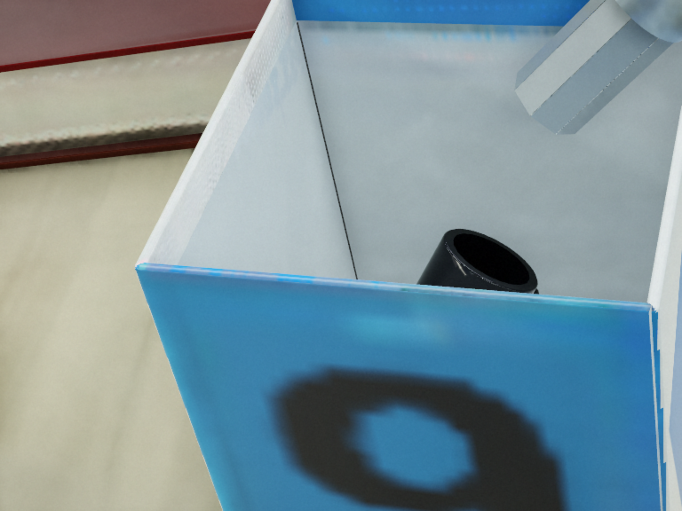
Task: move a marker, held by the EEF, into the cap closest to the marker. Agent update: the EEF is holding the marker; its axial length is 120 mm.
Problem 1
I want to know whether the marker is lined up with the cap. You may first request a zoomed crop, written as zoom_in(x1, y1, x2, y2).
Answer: zoom_in(292, 0, 682, 390)
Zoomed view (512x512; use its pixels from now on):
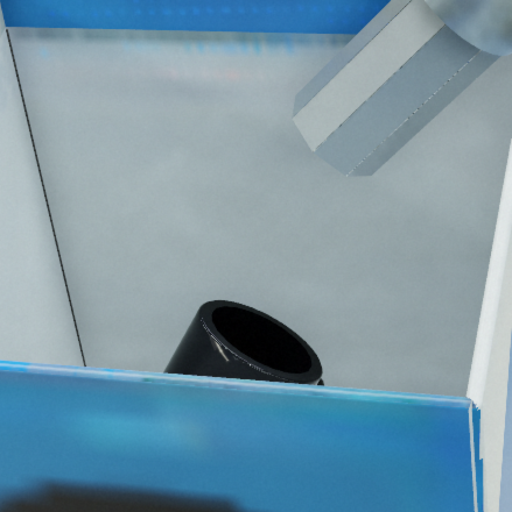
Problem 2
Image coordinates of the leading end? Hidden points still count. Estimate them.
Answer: (333, 135)
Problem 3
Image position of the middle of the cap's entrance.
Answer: (261, 339)
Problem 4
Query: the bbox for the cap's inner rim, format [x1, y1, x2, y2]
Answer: [211, 306, 311, 374]
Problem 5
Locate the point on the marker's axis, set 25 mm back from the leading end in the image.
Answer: (448, 24)
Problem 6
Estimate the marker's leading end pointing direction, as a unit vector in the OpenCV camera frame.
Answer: [-0.57, 0.56, 0.60]
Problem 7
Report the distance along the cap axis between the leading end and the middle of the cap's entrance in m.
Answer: 0.0360 m
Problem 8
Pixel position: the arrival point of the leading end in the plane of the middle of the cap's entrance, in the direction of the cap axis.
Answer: (222, 329)
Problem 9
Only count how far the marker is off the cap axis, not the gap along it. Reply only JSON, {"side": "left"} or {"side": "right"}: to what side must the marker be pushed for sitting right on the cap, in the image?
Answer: {"side": "right"}
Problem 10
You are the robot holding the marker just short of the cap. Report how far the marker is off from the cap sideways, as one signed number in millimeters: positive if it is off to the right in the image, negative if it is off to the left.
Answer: -6.1 mm
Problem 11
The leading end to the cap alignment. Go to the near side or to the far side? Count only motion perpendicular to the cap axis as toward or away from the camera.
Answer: Far side
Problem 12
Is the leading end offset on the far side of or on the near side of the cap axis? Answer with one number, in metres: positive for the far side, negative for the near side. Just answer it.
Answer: -0.0044
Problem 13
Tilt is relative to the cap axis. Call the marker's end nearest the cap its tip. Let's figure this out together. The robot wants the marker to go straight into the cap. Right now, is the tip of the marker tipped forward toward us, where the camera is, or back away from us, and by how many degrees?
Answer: Back away from us, 12.0 degrees.
